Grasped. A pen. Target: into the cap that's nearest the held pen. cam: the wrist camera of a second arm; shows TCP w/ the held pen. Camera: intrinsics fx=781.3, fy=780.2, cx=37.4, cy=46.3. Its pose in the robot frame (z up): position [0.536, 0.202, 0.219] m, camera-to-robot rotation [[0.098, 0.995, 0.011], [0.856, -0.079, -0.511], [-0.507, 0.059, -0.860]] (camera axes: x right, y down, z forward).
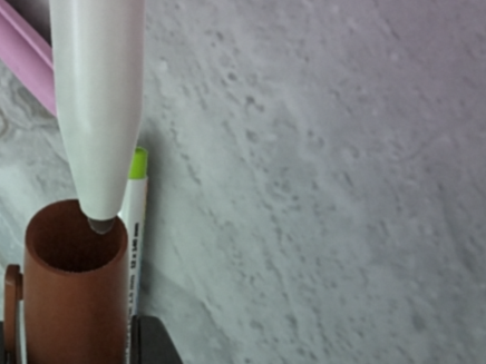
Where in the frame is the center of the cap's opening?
[76, 235]
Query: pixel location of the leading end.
[101, 231]
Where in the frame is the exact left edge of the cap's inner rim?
[30, 233]
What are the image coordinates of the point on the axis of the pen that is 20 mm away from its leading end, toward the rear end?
[97, 34]
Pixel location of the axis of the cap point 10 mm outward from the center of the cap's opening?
[76, 163]
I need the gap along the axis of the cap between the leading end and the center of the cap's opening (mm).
4.9 mm
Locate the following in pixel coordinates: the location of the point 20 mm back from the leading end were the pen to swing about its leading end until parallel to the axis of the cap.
[107, 60]
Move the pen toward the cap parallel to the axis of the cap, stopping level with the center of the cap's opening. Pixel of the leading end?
[100, 265]
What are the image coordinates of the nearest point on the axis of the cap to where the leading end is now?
[76, 201]
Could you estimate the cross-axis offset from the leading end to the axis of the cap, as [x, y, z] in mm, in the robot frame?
[-2.4, -3.5, -1.9]
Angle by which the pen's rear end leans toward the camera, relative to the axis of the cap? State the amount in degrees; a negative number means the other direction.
-14
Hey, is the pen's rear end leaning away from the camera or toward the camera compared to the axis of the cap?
away
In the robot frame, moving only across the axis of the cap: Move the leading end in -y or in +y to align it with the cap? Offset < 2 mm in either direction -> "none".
-y
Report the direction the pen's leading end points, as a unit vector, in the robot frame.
[0.94, -0.21, -0.26]
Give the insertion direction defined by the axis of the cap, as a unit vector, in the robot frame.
[0.83, -0.33, -0.44]
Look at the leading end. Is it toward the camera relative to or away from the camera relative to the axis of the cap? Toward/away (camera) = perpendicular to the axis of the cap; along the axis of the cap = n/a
toward
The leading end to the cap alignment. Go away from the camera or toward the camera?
away
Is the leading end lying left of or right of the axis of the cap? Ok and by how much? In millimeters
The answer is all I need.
right, 2.5 mm
